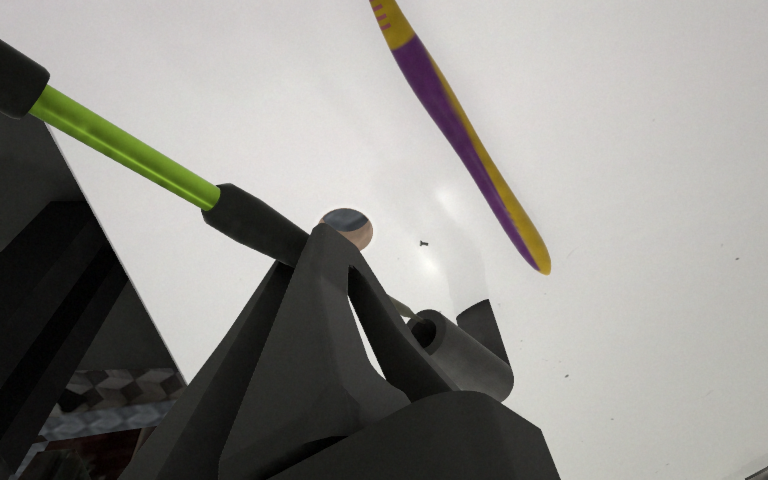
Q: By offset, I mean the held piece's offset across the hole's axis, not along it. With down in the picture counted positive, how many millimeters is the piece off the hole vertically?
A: -3.4 mm

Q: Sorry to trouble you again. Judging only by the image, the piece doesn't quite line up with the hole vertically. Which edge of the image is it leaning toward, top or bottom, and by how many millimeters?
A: Top, 3.4 mm

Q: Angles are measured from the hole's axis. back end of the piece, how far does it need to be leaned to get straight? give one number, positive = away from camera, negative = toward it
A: +5°

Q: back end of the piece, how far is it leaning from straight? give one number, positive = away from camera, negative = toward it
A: -5°

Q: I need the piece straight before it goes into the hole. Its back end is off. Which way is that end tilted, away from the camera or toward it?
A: Toward the camera.

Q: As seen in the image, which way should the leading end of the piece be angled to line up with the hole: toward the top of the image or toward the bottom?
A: bottom

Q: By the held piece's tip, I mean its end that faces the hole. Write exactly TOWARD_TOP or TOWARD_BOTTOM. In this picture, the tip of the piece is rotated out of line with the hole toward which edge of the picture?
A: TOWARD_TOP

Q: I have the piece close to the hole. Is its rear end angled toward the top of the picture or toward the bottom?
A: Bottom
